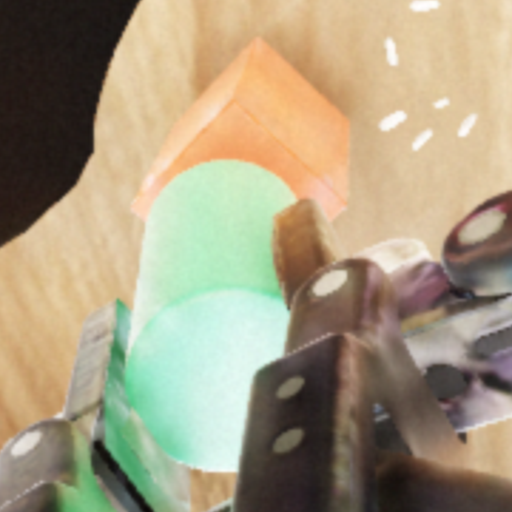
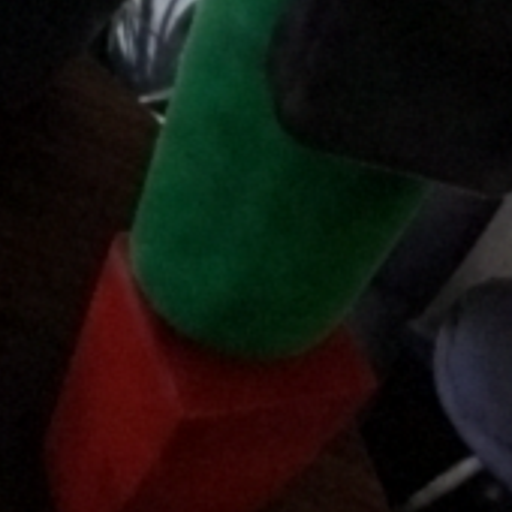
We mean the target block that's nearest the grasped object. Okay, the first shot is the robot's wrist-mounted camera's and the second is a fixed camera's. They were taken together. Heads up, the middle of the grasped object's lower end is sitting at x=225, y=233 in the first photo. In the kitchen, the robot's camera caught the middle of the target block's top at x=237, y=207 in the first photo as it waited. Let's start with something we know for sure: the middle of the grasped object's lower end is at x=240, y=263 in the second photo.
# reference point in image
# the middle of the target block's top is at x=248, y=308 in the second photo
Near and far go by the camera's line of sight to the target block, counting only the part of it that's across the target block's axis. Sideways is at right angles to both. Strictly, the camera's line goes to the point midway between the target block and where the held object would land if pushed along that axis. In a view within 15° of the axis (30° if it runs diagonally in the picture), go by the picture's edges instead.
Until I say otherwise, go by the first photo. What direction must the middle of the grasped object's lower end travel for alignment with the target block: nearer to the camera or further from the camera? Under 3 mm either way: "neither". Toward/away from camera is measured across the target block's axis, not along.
nearer
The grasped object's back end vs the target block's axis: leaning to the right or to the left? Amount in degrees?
6.9° right
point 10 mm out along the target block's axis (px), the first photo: x=232, y=225
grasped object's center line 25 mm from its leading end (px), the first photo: x=228, y=288
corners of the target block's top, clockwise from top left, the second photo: x=113, y=229, x=292, y=229, x=383, y=387, x=182, y=420
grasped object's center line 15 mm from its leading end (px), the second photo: x=280, y=177
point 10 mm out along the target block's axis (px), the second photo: x=280, y=253
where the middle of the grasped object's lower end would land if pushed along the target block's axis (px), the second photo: x=229, y=284
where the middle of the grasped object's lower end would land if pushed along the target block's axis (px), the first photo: x=227, y=226
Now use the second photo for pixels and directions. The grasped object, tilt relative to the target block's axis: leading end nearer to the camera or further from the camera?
further
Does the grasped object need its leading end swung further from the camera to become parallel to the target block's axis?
no
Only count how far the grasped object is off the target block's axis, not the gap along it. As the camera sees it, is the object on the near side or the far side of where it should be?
the far side
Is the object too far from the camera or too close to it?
Too far from the camera, by 2.1 mm.
